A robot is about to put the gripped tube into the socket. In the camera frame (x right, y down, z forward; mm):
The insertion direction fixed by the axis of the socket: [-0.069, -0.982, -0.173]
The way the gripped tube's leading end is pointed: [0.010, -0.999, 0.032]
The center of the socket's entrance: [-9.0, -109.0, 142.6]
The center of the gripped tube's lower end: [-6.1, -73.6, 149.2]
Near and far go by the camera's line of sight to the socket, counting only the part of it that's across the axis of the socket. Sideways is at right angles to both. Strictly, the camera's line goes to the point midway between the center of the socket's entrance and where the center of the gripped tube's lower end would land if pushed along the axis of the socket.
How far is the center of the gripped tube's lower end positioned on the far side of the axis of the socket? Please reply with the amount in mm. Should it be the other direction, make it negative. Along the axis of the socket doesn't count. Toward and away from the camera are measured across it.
0.4
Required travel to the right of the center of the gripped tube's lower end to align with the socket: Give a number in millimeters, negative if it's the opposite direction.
-0.4
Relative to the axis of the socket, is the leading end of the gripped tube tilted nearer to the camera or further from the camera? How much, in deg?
Further, 12 degrees
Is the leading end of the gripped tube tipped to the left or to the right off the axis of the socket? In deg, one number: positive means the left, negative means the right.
-5
